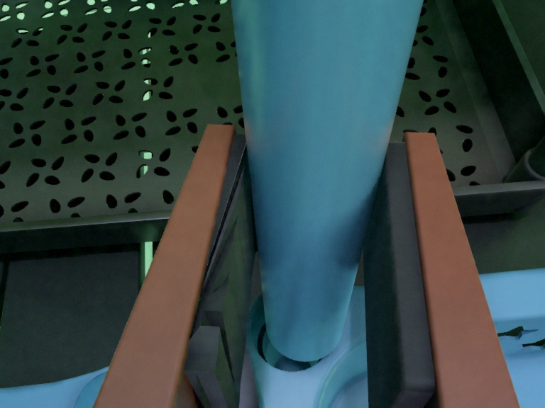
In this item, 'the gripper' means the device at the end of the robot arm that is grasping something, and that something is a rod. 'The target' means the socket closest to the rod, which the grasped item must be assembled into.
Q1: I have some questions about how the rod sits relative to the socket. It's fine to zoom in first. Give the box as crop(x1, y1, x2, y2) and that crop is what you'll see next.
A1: crop(120, 78, 450, 408)
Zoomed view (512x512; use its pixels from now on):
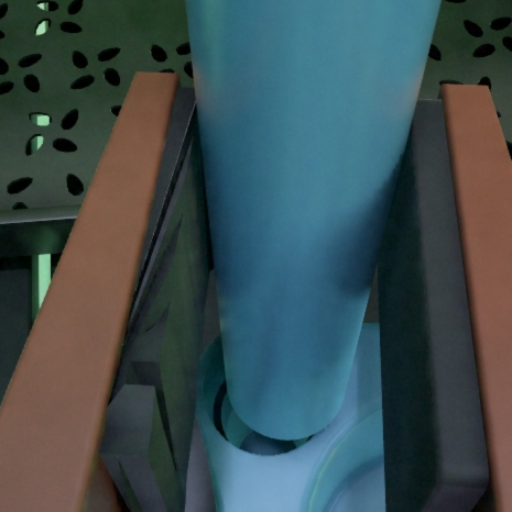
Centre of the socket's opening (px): [266, 388]
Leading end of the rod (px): [285, 386]
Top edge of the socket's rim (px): [265, 327]
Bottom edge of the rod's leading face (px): [287, 443]
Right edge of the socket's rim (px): [330, 388]
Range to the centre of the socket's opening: 11.5 cm
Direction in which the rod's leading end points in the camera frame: [0.02, 0.65, 0.76]

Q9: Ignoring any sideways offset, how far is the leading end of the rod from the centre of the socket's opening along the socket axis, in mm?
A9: Unclear when looking along the axis: about 0 to 11 mm. A look from the side would help.
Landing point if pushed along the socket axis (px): [285, 390]

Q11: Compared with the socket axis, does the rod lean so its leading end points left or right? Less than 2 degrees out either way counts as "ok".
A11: ok

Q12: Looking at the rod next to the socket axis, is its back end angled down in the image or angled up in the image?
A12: Up

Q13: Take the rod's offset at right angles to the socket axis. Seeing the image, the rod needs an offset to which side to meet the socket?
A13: The left

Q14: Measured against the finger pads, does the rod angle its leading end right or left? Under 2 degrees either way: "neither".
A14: neither

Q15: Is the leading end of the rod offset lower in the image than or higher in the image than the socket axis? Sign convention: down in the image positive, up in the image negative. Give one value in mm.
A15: 0.3

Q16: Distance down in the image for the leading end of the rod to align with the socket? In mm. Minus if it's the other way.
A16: -0.3
